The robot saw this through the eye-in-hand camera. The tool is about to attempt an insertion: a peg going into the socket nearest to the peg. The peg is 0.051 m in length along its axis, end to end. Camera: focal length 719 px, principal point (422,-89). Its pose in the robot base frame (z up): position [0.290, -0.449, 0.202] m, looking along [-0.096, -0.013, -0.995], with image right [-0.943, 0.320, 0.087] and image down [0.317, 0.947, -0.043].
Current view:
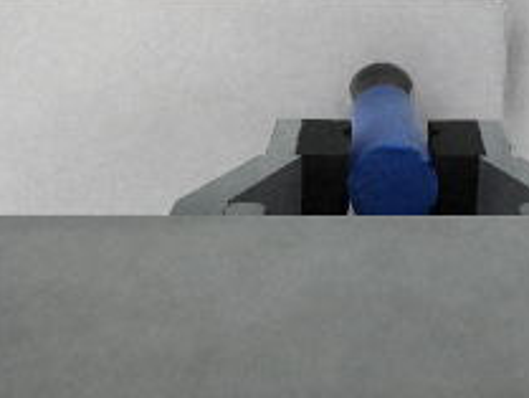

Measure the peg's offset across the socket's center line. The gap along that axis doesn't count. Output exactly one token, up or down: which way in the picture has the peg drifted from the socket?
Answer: down
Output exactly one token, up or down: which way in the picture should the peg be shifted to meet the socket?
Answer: up
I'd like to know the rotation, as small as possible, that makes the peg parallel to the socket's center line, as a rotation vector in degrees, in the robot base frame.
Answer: [1, 0, 0]
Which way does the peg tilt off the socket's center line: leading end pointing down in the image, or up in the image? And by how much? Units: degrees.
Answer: Up, 1°
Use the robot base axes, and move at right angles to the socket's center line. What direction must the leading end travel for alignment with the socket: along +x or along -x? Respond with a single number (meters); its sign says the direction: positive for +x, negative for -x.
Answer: -0.001
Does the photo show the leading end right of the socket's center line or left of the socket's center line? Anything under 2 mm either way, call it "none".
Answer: none
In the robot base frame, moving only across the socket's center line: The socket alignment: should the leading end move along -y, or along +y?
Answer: -y
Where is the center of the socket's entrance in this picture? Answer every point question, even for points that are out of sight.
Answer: (380,96)
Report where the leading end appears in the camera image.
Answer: (383,116)
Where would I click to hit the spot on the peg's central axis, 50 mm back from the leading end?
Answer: (392,188)
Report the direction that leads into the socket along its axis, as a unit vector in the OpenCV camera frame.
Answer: [-0.09, 0.04, 1.00]
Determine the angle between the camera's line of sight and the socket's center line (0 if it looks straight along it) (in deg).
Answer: 12°
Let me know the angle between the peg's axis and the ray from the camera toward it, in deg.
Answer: 14°
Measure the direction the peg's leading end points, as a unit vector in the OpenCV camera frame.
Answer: [-0.09, 0.03, 1.00]
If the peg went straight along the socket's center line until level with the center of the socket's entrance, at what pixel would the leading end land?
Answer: (383,112)
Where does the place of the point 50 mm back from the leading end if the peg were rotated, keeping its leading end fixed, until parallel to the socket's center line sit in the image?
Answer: (392,184)
